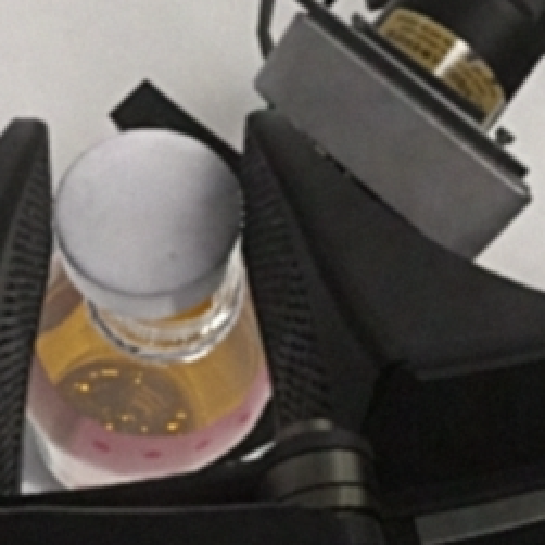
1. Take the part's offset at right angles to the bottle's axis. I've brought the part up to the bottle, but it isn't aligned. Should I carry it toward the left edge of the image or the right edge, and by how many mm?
The right edge, 4.5 mm
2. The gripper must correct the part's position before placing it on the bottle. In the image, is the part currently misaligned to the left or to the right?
To the left
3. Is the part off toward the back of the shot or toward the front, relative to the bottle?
Toward the back
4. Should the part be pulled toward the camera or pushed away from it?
pulled
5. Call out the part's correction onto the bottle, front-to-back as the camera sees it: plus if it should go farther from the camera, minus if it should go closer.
-2.1 mm
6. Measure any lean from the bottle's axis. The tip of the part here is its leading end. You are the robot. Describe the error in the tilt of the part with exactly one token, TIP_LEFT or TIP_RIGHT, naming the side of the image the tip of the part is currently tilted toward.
TIP_RIGHT
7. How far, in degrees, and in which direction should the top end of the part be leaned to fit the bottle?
6° to the right
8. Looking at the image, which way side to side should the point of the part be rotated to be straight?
Left
